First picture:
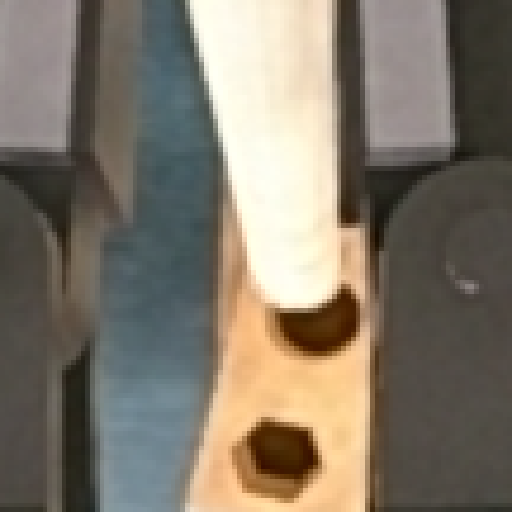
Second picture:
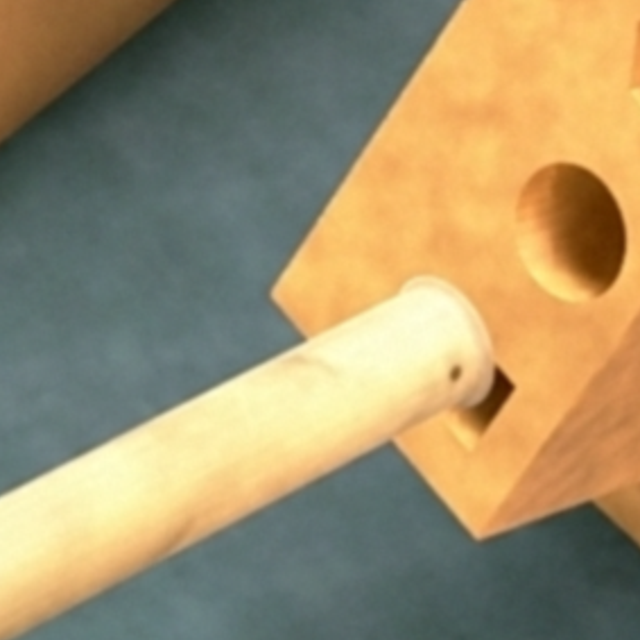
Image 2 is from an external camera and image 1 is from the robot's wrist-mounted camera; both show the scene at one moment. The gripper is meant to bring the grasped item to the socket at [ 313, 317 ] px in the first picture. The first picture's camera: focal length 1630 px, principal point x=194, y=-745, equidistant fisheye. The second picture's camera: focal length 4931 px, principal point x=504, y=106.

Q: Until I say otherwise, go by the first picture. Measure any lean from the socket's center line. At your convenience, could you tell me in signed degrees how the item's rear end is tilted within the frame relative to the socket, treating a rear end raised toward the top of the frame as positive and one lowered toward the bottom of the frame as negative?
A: +13°
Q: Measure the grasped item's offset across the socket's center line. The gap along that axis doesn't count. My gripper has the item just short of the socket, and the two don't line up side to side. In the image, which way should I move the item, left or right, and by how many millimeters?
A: Right, 1.7 mm
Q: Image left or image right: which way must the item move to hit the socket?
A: Image right
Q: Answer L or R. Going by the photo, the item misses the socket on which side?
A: L
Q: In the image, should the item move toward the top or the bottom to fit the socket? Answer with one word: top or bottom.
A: bottom
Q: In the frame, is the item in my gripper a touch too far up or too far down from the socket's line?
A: up
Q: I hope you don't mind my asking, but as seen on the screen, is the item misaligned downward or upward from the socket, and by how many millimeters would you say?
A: Upward, 10.4 mm
